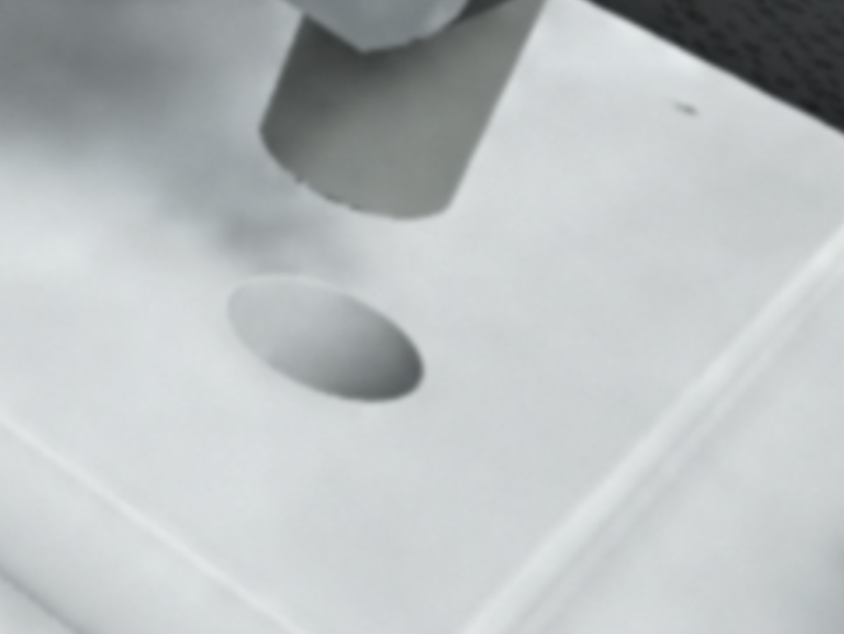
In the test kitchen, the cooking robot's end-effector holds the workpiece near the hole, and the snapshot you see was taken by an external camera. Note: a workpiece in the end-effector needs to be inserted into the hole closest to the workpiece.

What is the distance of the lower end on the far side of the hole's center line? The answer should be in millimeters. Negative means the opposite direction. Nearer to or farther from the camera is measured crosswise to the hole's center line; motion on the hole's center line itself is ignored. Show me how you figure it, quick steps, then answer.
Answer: Lower end at (354, 165), hole at (325, 335)
Gap along the axis ≈ 14.0 mm
Pushed straight in, it lands at (294, 309)
Its miss has a component of 10.7 px away from the camera
Scale that way ≈ 5.93 px/mm
Offset = 10.7 / 5.93 = 1.8 mm
Final answer: 1.8

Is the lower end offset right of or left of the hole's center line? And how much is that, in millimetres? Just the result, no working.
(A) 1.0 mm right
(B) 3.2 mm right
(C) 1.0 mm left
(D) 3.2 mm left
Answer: D

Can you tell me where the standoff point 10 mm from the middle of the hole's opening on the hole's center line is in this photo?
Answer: (370, 233)

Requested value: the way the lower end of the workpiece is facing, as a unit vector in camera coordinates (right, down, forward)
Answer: [-0.32, 0.81, 0.50]

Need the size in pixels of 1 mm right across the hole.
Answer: 12.3

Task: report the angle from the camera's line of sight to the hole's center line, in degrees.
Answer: 61°

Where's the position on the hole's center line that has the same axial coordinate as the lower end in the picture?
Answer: (388, 190)
